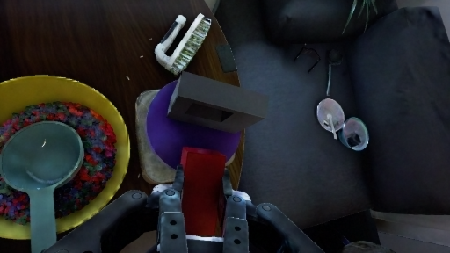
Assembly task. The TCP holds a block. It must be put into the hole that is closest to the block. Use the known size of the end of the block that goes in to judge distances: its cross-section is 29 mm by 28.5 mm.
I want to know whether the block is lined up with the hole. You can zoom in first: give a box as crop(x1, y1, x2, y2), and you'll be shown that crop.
crop(80, 33, 300, 253)
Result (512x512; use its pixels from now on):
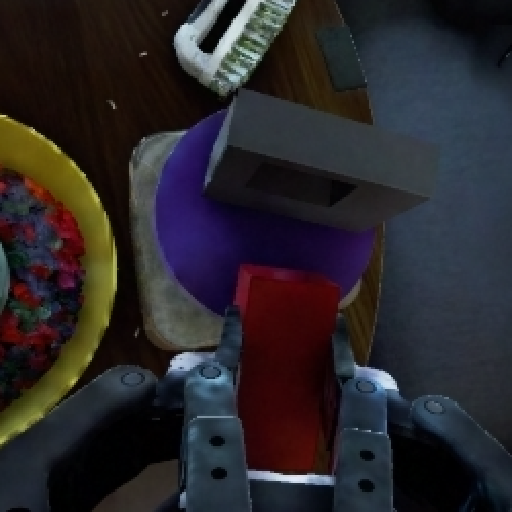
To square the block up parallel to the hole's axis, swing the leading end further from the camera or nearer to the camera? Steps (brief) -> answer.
If it were straight, the block would be seen about 81° from end-on
It's seen about 97° from end-on
Its rear end leans 97 - 81 = 16° further from the camera, so its leading end points nearer to the camera
Answer: Further
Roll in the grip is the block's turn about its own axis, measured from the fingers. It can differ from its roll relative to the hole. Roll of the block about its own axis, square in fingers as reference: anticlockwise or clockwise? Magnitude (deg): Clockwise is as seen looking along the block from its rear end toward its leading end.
Clockwise, 9°
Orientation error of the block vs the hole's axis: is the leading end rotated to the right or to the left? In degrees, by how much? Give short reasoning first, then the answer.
Leading end at [288, 274]
50 mm back along its center line: [265, 423]
If it were straight, that would be at [260, 433]
The difference has a component of 3.6 px to the right
At about 3.14 px/mm, that's 3.6 / 3.14 = 1.1 mm
Its rear end leans asin(1.1 / 50) = 1° that way, so its leading end points to the left
Answer: Left, 1°
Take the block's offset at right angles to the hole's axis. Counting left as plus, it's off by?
-1.7 mm
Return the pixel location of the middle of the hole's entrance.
[298, 186]
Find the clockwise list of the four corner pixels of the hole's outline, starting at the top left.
[262, 161], [359, 186], [329, 207], [244, 187]
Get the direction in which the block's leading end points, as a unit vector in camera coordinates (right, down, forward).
[0.15, -0.99, -0.02]
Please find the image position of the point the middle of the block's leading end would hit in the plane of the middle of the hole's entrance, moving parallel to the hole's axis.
[303, 187]
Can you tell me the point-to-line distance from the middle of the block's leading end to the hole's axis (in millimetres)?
1.7 mm
